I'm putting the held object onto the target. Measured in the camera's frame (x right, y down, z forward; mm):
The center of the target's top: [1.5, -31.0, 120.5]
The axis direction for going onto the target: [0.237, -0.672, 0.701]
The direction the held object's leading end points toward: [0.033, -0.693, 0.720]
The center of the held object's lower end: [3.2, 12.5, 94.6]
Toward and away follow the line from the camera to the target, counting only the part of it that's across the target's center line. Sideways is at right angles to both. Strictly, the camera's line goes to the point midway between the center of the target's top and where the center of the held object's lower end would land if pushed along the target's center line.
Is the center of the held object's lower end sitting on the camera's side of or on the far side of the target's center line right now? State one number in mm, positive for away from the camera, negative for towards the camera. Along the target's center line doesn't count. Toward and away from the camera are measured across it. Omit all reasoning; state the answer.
10
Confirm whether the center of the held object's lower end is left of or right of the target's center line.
Right
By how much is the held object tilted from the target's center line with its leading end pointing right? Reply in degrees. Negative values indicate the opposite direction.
-11.5
